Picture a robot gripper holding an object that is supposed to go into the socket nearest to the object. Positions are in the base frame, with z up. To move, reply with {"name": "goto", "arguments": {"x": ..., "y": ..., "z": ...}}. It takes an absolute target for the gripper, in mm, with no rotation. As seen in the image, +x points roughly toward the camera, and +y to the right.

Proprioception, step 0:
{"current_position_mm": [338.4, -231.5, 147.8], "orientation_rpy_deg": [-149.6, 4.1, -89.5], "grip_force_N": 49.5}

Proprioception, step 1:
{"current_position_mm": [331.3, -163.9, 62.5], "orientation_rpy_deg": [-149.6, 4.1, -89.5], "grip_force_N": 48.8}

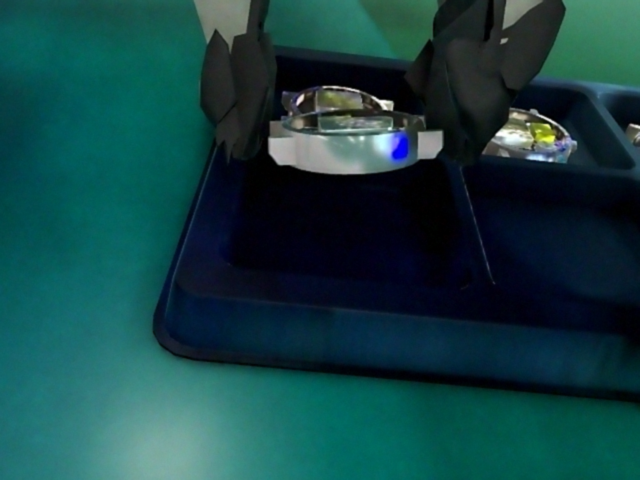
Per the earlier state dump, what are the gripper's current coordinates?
[331.3, -163.9, 62.5]
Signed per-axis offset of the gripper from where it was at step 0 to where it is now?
[-7.1, 67.6, -85.3]
